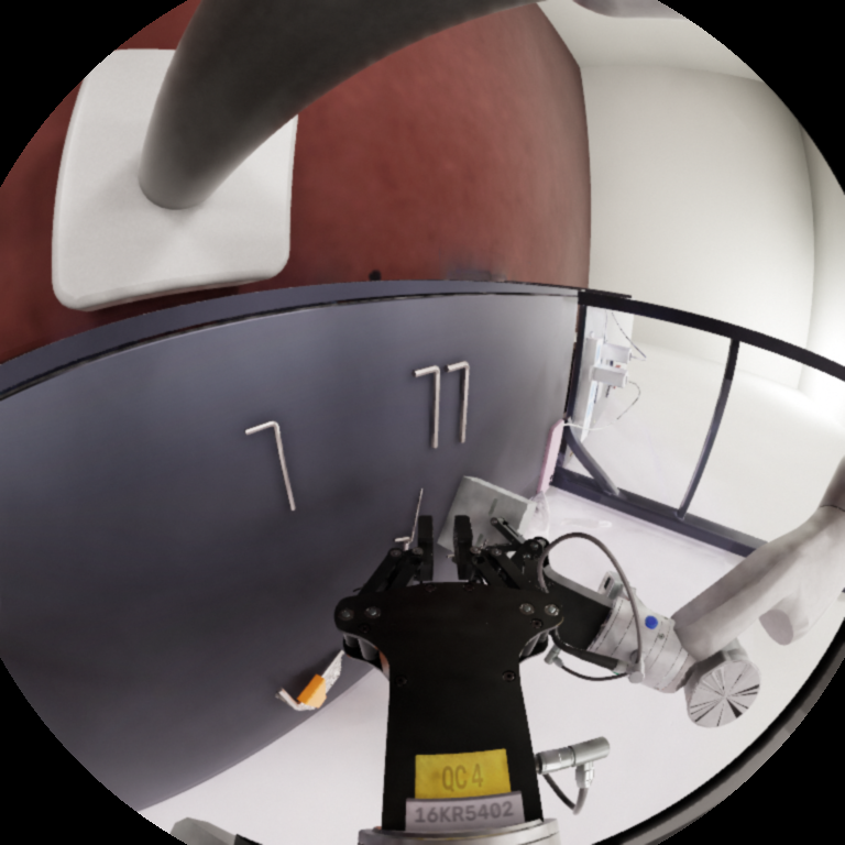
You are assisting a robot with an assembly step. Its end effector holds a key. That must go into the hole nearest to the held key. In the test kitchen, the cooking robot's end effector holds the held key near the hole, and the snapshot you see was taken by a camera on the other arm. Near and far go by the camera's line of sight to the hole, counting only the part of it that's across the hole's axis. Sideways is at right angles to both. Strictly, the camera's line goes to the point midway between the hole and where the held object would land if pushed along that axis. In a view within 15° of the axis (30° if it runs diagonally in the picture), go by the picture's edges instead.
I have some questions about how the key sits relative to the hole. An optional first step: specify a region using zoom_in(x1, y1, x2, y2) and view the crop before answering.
zoom_in(430, 490, 550, 610)
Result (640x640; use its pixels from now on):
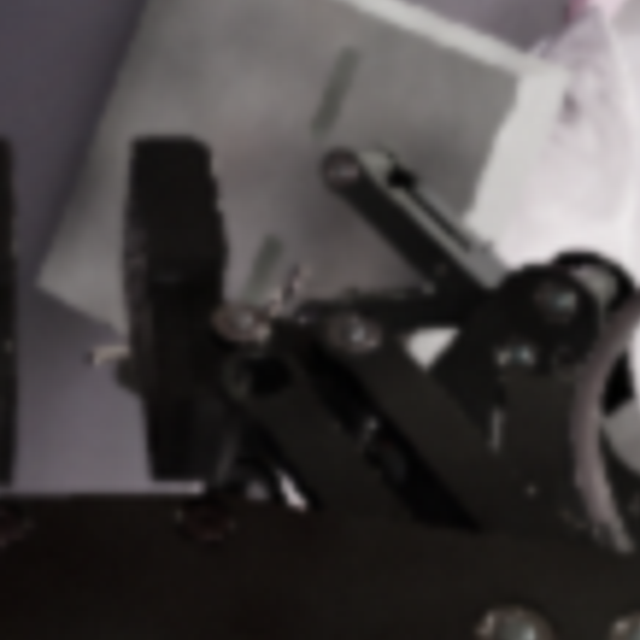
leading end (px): (280, 299)
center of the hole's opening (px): (257, 281)
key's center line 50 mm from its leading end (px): (136, 322)
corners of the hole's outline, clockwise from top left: (266, 233), (285, 243), (248, 329), (229, 319)
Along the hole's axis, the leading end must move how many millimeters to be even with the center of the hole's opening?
Unclear at this size: roughly 0 to 28 mm. A closer look would settle it.
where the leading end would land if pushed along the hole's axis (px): (287, 297)
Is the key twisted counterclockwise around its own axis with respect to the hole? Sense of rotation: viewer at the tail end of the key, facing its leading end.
no
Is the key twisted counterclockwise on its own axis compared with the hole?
no
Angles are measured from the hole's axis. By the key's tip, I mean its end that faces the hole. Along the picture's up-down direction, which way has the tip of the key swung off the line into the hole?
Downward
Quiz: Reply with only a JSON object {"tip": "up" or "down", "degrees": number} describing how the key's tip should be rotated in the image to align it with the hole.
{"tip": "up", "degrees": 3.9}
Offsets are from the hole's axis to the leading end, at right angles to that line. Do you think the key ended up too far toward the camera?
Yes
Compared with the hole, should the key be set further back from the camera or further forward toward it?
Further back
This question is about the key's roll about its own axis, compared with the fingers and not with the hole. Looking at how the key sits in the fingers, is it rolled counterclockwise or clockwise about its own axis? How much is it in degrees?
clockwise, 14.9°
